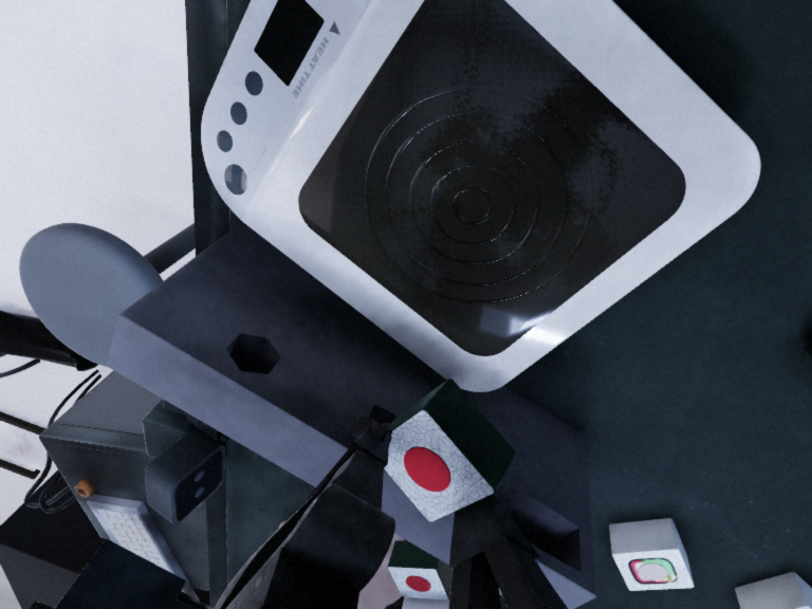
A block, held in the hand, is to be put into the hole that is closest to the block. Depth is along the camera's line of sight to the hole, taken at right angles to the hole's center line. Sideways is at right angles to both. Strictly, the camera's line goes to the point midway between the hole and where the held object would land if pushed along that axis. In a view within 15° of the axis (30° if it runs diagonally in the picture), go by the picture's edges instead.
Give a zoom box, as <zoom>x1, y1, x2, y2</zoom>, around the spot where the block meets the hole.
<zoom>290, 269, 630, 609</zoom>
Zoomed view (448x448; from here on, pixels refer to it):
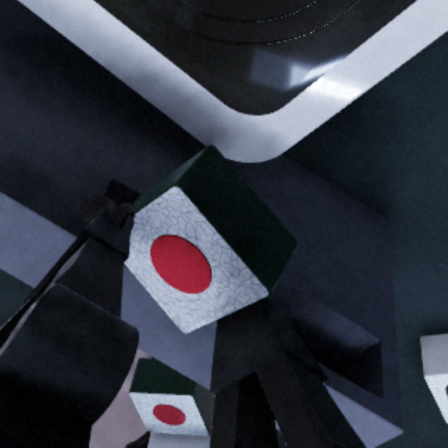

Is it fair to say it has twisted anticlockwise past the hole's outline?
No

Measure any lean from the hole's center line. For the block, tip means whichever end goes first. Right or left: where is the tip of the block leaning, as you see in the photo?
left

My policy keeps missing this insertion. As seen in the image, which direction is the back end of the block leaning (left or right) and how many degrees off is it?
Right, 9 degrees

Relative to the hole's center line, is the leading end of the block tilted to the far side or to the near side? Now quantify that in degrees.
Far side, 3°

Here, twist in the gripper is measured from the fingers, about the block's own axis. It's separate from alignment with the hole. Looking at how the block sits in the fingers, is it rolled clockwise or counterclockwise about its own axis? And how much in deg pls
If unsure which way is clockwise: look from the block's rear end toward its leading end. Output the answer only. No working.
Clockwise, 20°

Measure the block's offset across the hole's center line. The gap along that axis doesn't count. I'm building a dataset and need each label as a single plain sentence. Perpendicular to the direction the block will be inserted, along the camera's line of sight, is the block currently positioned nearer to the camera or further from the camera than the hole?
It is positioned nearer to the camera.

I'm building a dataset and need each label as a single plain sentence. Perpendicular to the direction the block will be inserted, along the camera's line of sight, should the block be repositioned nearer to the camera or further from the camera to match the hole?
It should be repositioned further from the camera.
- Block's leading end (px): (160, 263)
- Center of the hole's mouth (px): (150, 229)
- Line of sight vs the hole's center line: 44°
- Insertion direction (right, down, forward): [-0.48, 0.68, 0.56]

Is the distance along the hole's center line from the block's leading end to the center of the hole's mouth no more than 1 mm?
No
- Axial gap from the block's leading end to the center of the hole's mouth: 10.7 mm
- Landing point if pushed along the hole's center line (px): (143, 280)
